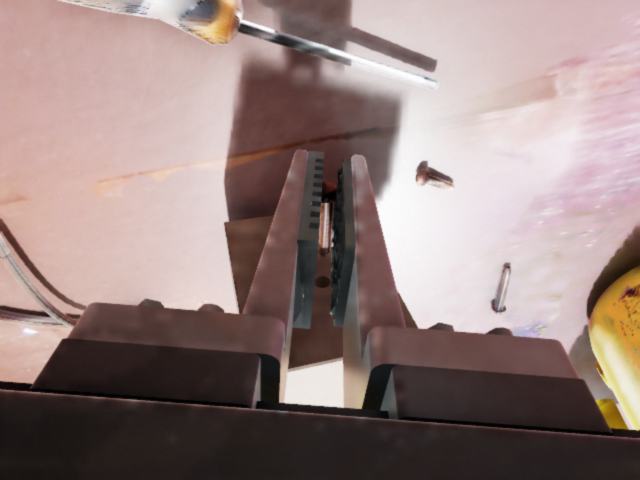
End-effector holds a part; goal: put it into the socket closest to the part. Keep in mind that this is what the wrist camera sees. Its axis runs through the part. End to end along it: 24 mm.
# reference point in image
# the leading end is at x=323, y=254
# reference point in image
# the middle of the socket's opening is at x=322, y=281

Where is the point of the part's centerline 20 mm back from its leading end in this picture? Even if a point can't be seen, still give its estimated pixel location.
x=325, y=199
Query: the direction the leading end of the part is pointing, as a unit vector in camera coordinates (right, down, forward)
[-0.02, 0.76, 0.65]
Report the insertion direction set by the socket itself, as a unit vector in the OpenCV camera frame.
[-0.03, 0.77, 0.64]
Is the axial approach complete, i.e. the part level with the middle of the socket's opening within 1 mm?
No
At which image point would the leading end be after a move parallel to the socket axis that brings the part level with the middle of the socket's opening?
x=322, y=286
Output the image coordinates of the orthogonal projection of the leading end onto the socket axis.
x=323, y=250
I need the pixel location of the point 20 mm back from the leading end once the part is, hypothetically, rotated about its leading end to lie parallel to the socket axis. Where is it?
x=326, y=198
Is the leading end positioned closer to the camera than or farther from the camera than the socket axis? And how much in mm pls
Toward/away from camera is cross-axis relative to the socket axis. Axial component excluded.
Closer, 1.9 mm
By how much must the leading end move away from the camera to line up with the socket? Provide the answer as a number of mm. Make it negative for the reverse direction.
1.9
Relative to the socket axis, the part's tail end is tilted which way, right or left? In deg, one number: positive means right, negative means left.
0
